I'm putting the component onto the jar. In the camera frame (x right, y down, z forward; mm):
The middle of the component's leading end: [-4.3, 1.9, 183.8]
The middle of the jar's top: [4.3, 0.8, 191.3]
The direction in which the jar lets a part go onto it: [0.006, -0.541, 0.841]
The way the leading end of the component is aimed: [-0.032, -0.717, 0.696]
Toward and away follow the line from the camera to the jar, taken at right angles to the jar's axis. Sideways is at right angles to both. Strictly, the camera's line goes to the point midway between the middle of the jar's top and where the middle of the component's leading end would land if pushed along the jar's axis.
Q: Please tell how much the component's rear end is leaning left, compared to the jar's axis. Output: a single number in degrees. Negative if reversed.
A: -2

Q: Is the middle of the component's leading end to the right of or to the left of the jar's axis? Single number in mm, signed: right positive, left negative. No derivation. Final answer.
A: -8.6

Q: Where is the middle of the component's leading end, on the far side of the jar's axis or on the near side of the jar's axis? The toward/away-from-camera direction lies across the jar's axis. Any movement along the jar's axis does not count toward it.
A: Near side

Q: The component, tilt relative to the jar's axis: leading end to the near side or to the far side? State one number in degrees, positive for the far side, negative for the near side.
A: -13
